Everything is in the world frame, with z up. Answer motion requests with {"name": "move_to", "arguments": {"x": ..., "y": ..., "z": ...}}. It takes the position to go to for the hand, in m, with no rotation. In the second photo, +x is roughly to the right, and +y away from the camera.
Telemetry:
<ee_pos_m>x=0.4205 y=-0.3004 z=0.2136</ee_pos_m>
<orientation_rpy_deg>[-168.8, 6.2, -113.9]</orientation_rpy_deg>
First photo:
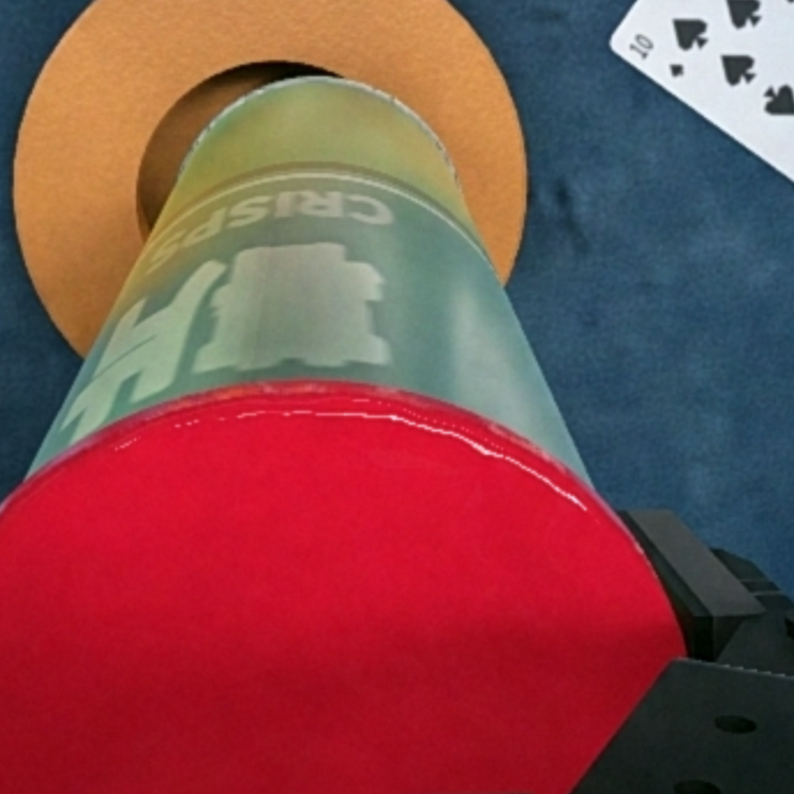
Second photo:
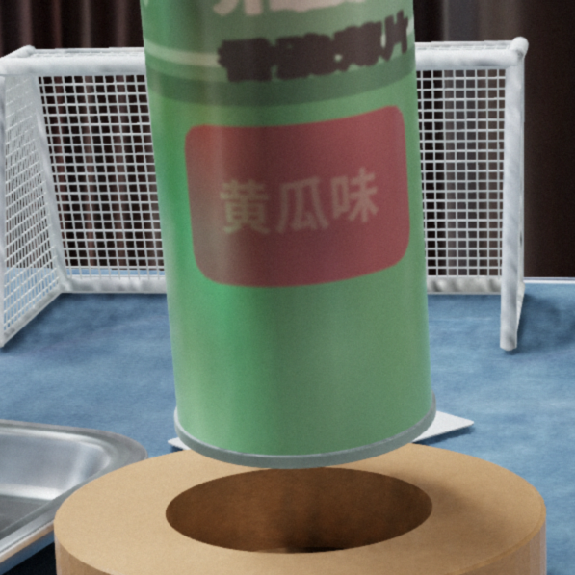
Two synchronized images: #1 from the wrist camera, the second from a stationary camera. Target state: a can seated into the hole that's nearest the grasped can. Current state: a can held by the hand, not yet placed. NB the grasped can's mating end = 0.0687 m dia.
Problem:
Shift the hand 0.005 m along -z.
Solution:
{"name": "move_to", "arguments": {"x": 0.4205, "y": -0.3004, "z": 0.2086}}
